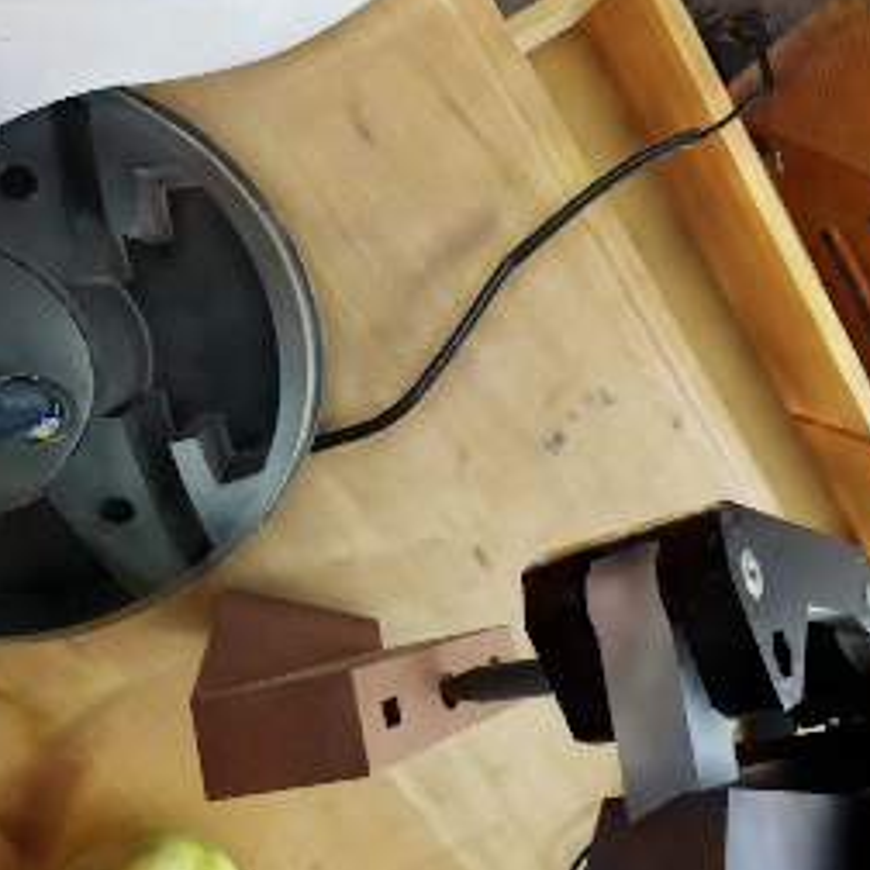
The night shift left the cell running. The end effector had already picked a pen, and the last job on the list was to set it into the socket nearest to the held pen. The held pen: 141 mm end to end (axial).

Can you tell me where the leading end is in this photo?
(445, 689)
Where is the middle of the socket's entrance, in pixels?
(449, 690)
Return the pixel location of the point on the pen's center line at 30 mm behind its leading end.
(528, 678)
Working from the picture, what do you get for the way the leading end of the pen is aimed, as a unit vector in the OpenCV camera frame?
[-0.83, 0.21, 0.52]
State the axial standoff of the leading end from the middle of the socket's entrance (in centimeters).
0.11 cm
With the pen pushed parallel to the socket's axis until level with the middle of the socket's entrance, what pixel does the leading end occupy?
(442, 689)
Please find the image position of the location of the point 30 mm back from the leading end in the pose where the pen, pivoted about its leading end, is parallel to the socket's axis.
(543, 671)
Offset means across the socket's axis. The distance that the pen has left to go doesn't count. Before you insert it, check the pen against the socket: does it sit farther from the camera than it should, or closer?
Closer
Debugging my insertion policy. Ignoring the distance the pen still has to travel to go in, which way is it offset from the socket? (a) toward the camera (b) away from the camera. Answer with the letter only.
a
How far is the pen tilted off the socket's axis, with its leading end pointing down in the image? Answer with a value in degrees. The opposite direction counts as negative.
-2
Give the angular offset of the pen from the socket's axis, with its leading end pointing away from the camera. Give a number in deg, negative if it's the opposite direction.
+14
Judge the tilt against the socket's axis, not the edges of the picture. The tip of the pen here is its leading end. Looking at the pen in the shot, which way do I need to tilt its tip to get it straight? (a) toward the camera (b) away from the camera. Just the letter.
a
